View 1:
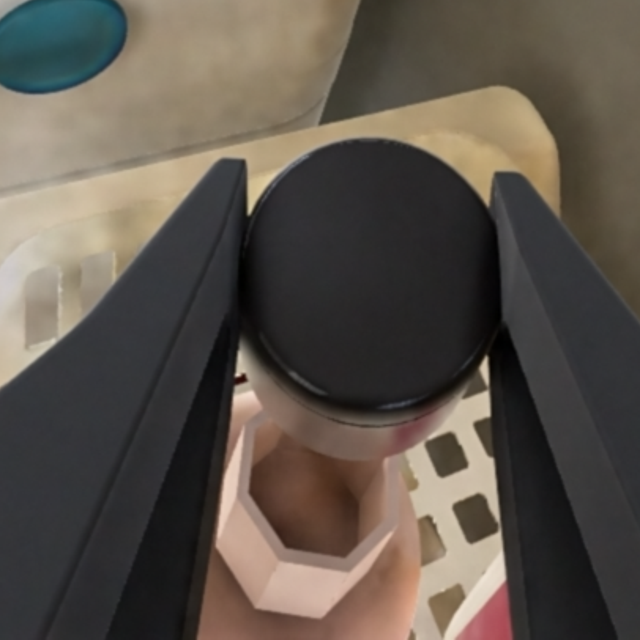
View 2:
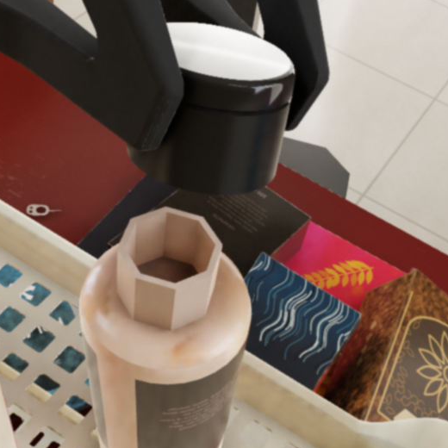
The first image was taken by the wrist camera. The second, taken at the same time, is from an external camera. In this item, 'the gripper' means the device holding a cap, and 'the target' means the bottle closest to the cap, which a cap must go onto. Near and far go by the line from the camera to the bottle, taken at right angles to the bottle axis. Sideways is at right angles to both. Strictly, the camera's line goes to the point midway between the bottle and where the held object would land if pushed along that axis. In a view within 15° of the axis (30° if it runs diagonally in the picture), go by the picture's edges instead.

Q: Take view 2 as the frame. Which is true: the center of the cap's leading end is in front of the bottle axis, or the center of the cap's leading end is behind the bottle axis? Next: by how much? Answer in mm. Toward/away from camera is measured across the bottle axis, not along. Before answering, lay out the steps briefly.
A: View 2: bottom at [202, 155], bottle at [170, 246]
View 1: bottom at [357, 322], bottle at [320, 472]
Let g be the gap along the axis, d the offset away from view 2's camera, and s the offset to the right in view 2
s ≈ 4.0 mm
In view 2 it looks 16.4 mm out along the axis: 0.62 g + 0.78 d - 0.02 s = 16.4
In view 1 it looks 14.2 mm out along the axis: 0.42 g - 0.9 d + 0.14 s = 14.2
Solving: g = 28.8 mm, d = -1.7 mm
Answer: in front, 1.7 mm
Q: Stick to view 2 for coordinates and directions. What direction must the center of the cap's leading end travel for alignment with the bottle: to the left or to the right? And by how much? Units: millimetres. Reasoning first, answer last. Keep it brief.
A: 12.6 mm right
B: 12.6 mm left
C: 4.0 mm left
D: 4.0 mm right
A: Bottom at [202, 155], bottle at [170, 246]
Gap along the axis ≈ 28.7 mm
Pushed straight on, it lands at [188, 255]
Its miss has a component of 19.2 px to the right
Scale that way ≈ 4.84 px/mm
Offset = 19.2 / 4.84 = 4.0 mm
Answer: C
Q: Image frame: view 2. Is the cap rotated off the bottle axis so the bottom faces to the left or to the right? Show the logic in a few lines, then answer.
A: Bottom at [202, 155]
10 mm back along its center line: [211, 102]
If it were straight, that would be at [208, 112]
The difference has a component of 2.3 px to the right
At about 6.04 px/mm, that's 2.3 / 6.04 = 0.4 mm
Its upper end leans asin(0.4 / 10) = 2° that way, so its bottom points to the left
Answer: left
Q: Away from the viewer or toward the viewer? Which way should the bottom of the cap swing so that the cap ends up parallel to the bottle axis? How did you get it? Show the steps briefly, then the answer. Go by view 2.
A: If it were straight, the cap would be seen about 46° from end-on
It's seen about 63° from end-on
Its upper end leans 63 - 46 = 17° away from the viewer, so its bottom points toward the viewer
Answer: away
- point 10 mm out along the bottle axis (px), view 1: [338, 436]
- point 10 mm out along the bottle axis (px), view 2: [173, 214]
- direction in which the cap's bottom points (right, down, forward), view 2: [-0.19, 0.81, 0.56]
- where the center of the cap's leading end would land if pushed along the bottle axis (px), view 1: [305, 437]
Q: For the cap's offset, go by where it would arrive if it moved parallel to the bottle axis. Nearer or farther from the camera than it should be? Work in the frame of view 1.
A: farther
